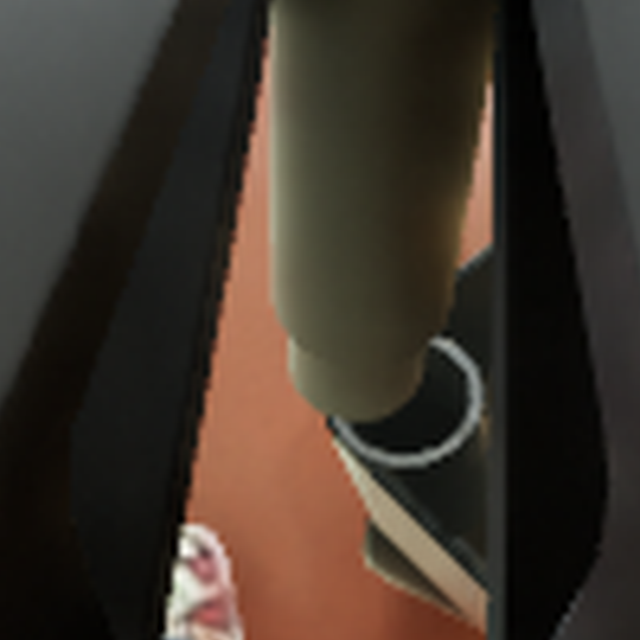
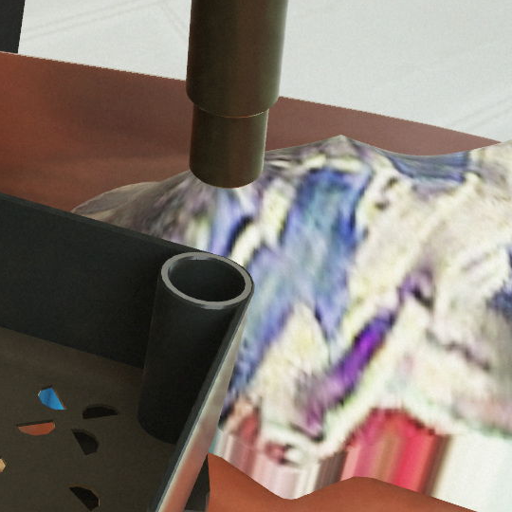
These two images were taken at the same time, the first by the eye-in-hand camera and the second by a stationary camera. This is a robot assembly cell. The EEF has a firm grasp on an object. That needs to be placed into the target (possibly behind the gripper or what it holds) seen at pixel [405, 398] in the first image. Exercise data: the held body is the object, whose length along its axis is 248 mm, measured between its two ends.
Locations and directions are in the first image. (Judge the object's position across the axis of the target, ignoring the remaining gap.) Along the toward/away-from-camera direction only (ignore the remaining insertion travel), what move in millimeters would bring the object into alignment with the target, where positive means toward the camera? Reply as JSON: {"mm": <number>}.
{"mm": -3.8}
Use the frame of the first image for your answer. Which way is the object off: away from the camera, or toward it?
toward
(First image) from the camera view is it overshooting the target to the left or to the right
to the left
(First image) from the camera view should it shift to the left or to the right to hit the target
to the right
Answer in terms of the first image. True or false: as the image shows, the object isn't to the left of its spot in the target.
False
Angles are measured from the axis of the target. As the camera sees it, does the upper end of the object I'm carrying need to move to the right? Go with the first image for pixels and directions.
No
